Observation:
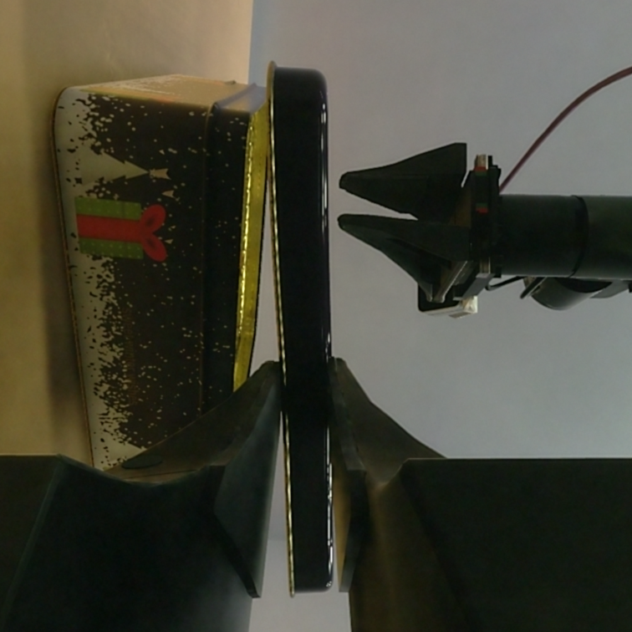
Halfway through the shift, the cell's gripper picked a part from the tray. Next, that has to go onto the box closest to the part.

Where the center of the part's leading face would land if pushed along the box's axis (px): [247, 299]
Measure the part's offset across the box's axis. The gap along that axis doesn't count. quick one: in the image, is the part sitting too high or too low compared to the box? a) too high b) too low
b
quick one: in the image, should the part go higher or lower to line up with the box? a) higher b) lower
a
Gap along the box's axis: 18.7 mm
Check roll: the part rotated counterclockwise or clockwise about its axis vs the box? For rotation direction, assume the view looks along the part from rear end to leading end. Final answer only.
Clockwise
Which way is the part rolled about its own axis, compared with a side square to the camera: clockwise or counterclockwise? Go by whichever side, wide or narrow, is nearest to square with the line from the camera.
Counterclockwise
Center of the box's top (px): [253, 274]
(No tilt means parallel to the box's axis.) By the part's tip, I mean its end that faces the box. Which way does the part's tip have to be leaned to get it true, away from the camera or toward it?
Toward
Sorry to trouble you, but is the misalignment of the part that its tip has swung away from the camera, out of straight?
Yes
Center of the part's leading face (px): [288, 303]
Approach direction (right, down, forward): [-0.99, -0.09, -0.08]
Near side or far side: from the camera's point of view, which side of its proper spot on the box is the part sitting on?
Near side
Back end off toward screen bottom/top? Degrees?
Toward screen top, 6°
